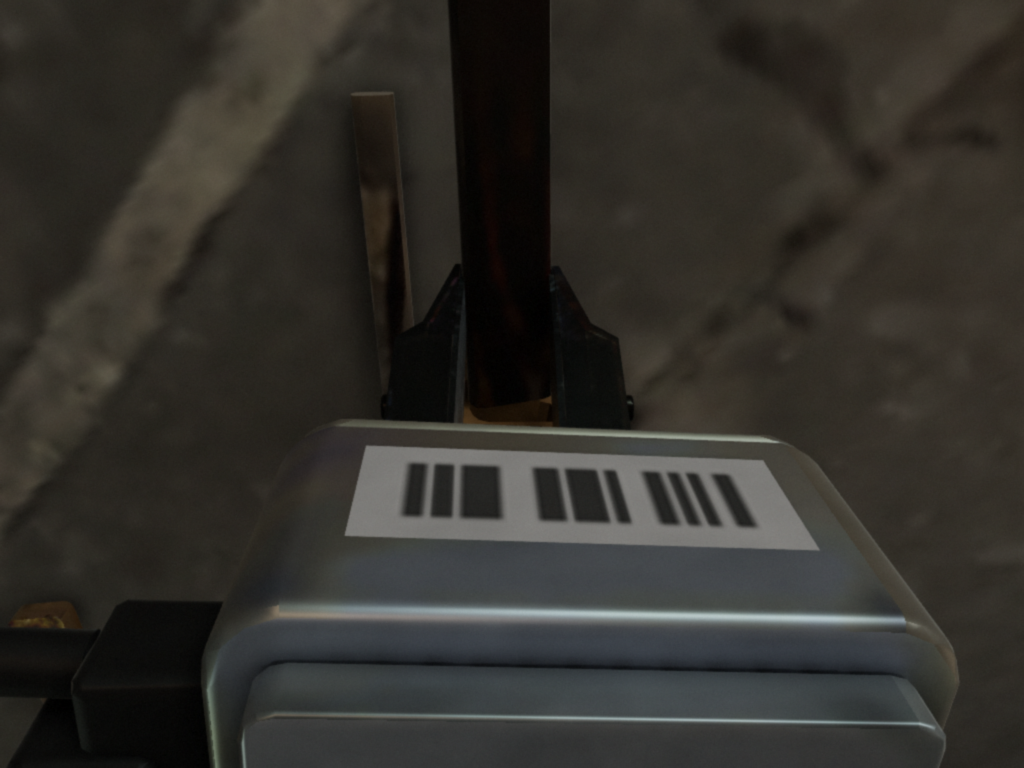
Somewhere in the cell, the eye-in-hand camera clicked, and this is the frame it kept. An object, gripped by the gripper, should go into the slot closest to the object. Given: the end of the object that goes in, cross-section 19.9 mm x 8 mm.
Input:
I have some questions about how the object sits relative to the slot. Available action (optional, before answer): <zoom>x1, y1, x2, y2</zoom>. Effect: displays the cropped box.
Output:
<zoom>330, 10, 800, 480</zoom>
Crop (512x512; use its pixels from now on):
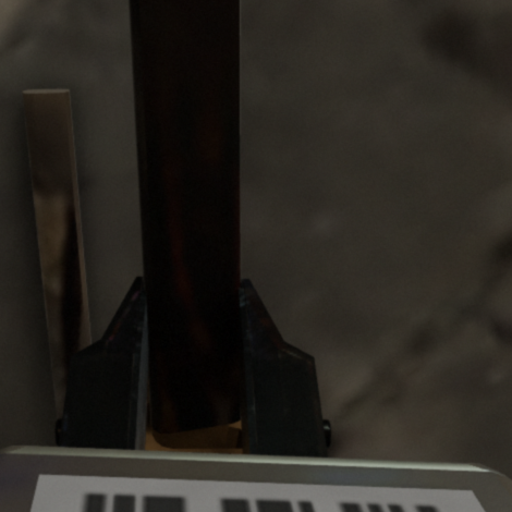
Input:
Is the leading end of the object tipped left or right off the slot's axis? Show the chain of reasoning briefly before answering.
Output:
Leading end at (196, 420)
50 mm back along its center line: (190, 194)
If it were straight, that would be at (234, 194)
The difference has a component of 43.4 px left
At about 5.14 px/mm, that's 43.4 / 5.14 = 8.4 mm
Its tail end leans asin(8.4 / 50) = 10° that way, so its leading end points right
=> Right
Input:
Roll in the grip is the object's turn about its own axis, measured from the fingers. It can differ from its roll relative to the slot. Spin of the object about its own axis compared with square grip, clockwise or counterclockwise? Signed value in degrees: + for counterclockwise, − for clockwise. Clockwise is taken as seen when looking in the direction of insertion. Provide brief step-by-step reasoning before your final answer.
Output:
Across its leading end, its midline runs from (152, 427) to (239, 413)
Square in the fingers, that would run from (150, 421) to (241, 419)
So it's rolled about 17° counterclockwise
=> 17
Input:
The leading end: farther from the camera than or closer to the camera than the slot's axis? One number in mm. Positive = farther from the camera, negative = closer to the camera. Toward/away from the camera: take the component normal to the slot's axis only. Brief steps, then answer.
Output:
Leading end at (196, 420), slot at (202, 437)
Gap along the axis ≈ 2.7 mm
Pushed straight in, it lands at (194, 431)
Its miss has a component of 4.6 px farther from the camera
Scale that way ≈ 2.1 px/mm
Offset = 4.6 / 2.1 = 2.2 mm
=> 2.2
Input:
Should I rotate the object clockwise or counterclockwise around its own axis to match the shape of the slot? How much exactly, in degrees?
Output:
Clockwise, 1°
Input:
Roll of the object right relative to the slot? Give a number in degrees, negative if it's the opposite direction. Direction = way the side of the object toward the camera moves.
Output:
1
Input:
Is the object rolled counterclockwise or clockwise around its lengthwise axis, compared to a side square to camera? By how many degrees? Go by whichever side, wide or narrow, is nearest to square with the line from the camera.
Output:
Counterclockwise, 16°
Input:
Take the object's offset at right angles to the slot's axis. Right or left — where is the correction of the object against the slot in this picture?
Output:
Right
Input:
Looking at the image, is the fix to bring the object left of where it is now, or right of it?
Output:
The fix is to bring it right.
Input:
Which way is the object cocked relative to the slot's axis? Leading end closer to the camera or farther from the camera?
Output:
Farther
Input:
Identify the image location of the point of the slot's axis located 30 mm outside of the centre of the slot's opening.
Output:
(224, 308)
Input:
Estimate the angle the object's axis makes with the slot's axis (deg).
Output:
10°
